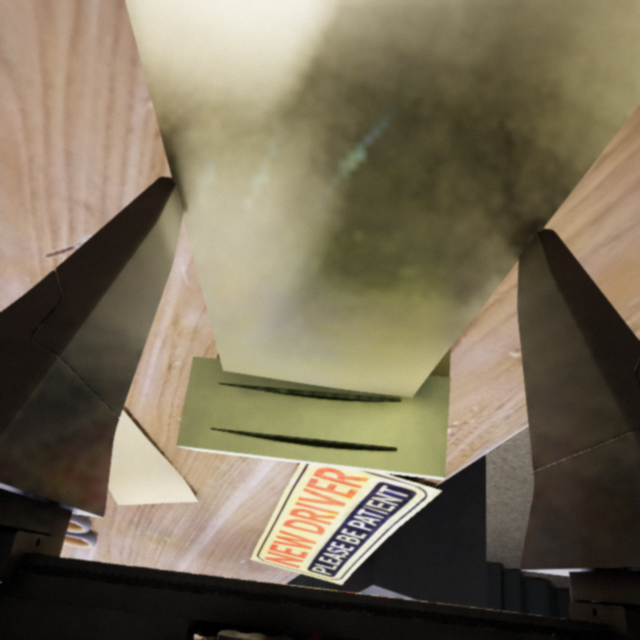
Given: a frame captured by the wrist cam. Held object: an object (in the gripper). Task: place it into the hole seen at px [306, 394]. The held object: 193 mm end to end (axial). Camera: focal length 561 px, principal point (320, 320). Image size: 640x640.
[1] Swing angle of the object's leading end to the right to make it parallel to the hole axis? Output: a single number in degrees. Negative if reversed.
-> 14.7
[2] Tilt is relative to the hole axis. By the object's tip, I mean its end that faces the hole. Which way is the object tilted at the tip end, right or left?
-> Left
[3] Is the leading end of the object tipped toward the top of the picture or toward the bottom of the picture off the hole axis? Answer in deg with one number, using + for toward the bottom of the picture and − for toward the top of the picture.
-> 6.2
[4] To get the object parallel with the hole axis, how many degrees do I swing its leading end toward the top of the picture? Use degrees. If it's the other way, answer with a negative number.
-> 6.2
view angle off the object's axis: 18.0°
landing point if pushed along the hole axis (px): (322, 389)
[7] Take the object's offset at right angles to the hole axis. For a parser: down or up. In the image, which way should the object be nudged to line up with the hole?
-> down
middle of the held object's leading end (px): (317, 384)
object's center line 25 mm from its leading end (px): (322, 364)
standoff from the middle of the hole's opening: 10.4 mm
